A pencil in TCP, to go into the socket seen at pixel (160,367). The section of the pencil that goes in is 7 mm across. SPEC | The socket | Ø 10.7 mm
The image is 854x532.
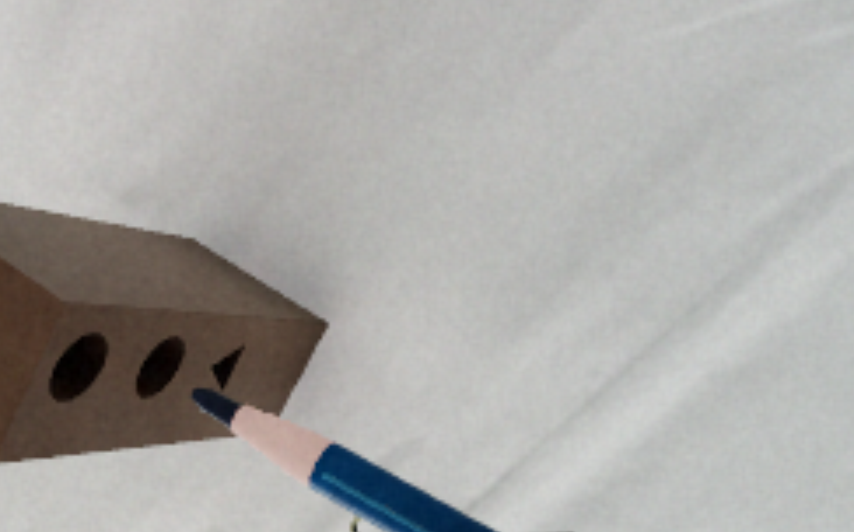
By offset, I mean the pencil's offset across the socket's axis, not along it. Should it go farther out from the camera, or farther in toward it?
Farther out from the camera, 8.1 mm.

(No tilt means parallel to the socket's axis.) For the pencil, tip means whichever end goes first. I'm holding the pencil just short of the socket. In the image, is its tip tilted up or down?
Down
